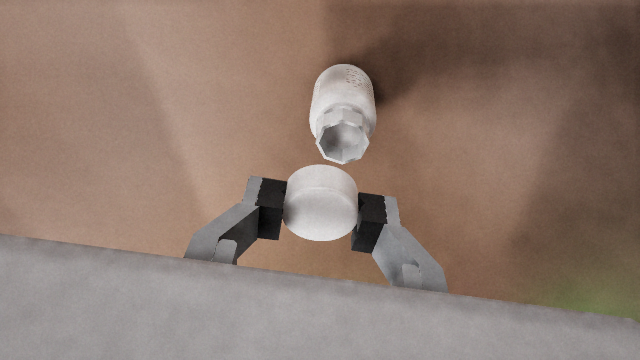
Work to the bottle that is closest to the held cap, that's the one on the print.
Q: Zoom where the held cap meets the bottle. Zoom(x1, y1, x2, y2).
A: zoom(240, 100, 390, 250)
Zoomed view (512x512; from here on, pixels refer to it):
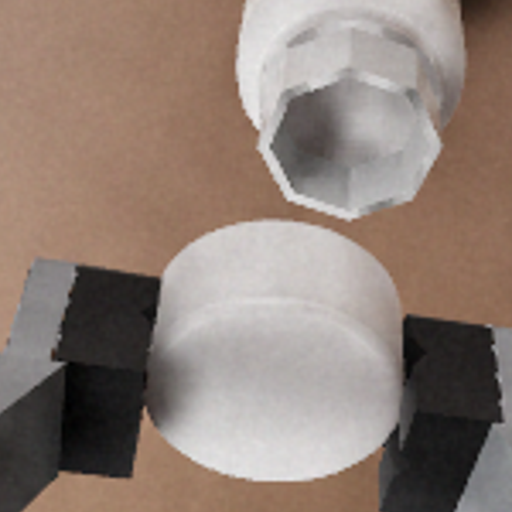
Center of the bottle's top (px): (349, 147)
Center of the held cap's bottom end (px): (277, 314)
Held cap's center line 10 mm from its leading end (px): (273, 374)
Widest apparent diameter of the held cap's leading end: 246 px
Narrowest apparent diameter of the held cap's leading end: 178 px
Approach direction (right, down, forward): [0.06, -0.64, 0.77]
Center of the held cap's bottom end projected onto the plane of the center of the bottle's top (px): (288, 185)
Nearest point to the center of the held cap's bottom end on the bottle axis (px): (347, 274)
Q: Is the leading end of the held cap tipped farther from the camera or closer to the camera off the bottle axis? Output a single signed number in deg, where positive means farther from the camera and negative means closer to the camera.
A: -2
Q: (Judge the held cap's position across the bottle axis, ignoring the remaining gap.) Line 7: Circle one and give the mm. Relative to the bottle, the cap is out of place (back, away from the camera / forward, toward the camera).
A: Back, away from the camera, 7 mm
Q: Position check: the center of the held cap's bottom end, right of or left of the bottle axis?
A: Left
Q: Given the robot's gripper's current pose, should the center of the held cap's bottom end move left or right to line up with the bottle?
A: Right
